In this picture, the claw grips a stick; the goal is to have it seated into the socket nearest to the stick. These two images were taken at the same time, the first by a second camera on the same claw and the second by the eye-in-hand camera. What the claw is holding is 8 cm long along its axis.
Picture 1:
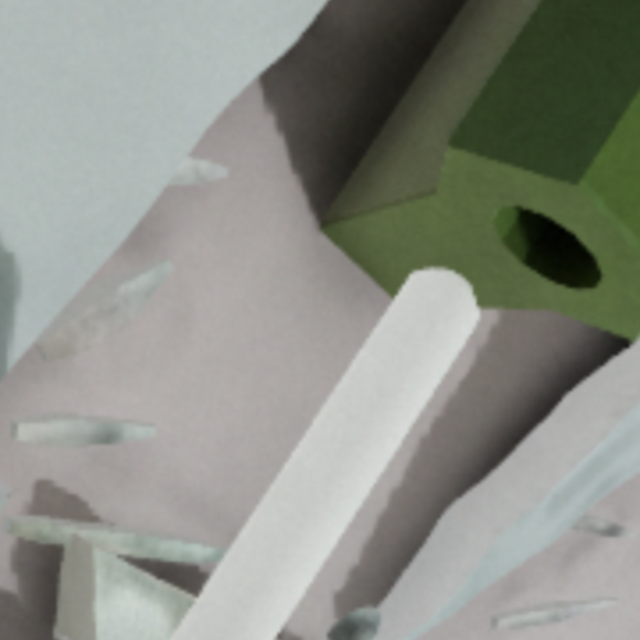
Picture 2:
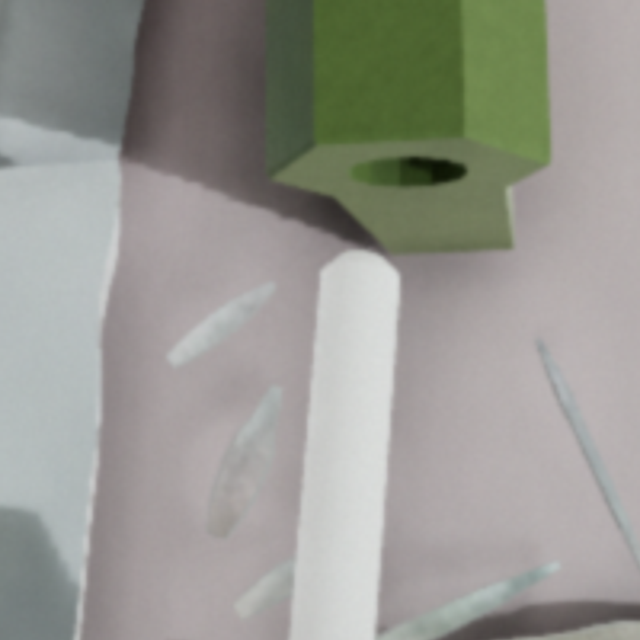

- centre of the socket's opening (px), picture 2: [407, 172]
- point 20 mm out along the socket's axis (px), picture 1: [416, 446]
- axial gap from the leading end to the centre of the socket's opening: 7 mm
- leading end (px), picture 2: [362, 258]
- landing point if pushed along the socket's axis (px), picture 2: [360, 180]
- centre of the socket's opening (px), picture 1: [546, 248]
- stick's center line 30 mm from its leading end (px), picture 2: [335, 596]
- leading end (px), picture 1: [453, 285]
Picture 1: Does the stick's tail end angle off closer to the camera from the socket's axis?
yes
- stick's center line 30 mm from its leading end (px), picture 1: [264, 574]
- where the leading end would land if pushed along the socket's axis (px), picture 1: [499, 215]
